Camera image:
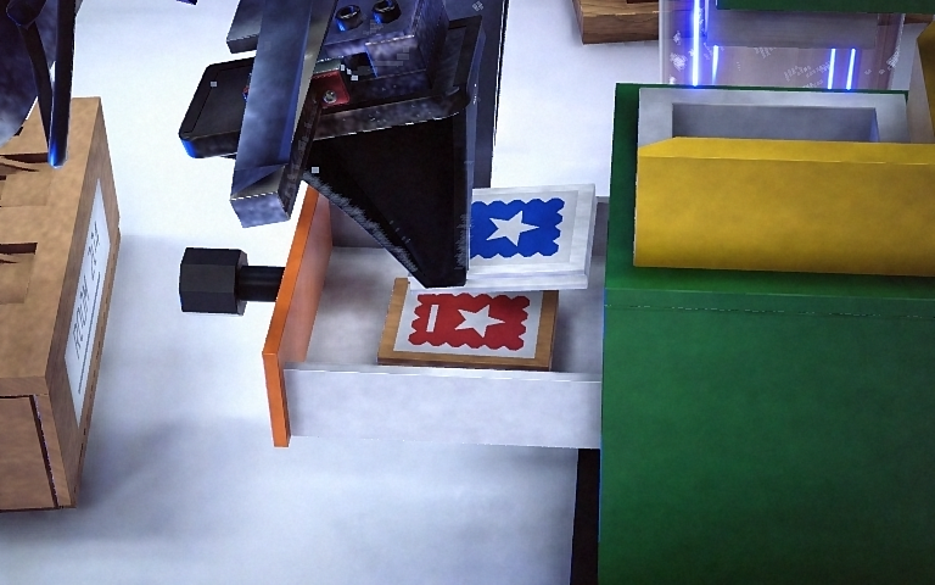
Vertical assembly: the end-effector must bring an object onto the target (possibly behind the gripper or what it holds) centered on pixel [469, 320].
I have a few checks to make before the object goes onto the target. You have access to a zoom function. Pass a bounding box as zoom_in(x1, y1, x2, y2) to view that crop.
zoom_in(320, 50, 730, 460)
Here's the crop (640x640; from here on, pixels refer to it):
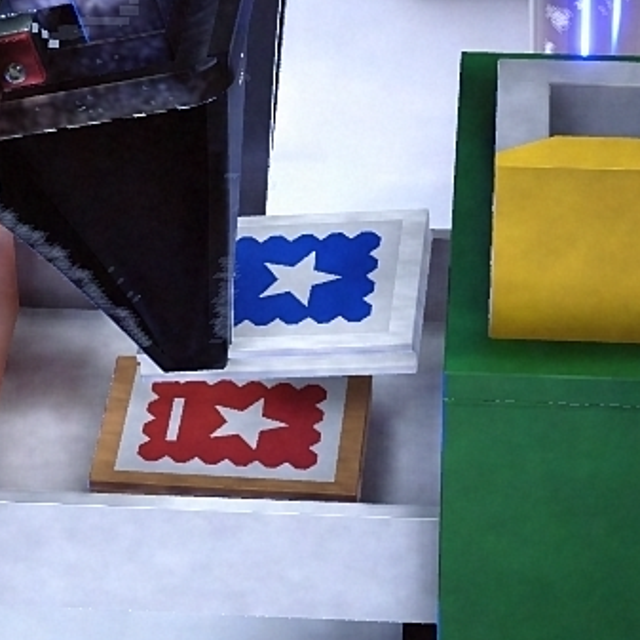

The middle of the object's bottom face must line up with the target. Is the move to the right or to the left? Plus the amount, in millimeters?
Left, 9.3 mm

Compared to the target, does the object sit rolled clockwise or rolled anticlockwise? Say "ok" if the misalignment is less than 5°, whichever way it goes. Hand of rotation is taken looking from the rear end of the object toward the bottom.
ok

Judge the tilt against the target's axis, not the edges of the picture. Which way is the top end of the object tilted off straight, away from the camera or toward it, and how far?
Toward the camera, 3.0 degrees

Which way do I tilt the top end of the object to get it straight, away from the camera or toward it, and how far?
Away from the camera, 3.0 degrees

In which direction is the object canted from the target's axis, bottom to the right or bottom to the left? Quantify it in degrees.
Right, 7.5°

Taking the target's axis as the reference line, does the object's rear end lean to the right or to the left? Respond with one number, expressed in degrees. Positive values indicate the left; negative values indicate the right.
7.5

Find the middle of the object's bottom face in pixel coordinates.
(290, 309)

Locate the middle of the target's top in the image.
(233, 423)

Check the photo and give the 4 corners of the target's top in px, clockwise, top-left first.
(117, 353), (374, 368), (355, 497), (85, 480)

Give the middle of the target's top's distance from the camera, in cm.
46.0 cm

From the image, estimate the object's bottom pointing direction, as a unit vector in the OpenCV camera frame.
[0.16, 0.74, 0.66]

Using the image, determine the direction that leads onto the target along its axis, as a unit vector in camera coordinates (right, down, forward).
[0.03, 0.78, 0.62]

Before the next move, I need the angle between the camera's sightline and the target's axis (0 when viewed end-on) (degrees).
50.6°

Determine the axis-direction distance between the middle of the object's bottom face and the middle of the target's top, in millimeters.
22.1 mm

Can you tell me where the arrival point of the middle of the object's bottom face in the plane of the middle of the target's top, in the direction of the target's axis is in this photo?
(292, 421)

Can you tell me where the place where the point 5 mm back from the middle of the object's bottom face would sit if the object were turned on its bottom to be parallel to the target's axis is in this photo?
(289, 282)
